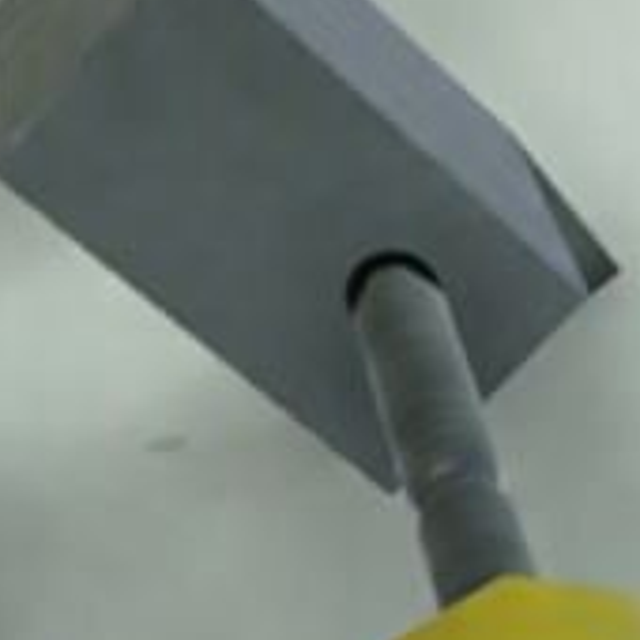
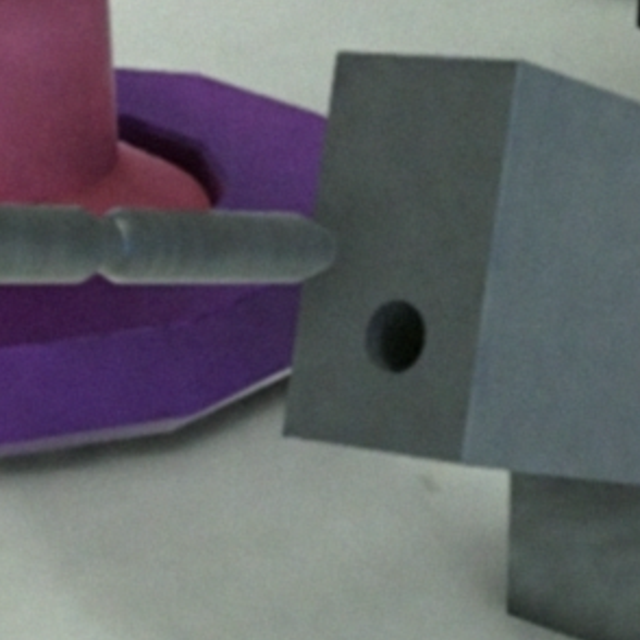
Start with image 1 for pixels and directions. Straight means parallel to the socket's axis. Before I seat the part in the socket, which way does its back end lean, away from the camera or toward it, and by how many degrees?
Away from the camera, by 8.2 degrees.
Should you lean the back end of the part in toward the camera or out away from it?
toward
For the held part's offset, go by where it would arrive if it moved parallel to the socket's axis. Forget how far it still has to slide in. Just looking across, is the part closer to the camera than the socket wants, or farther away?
closer
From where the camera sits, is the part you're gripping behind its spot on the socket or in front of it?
In front
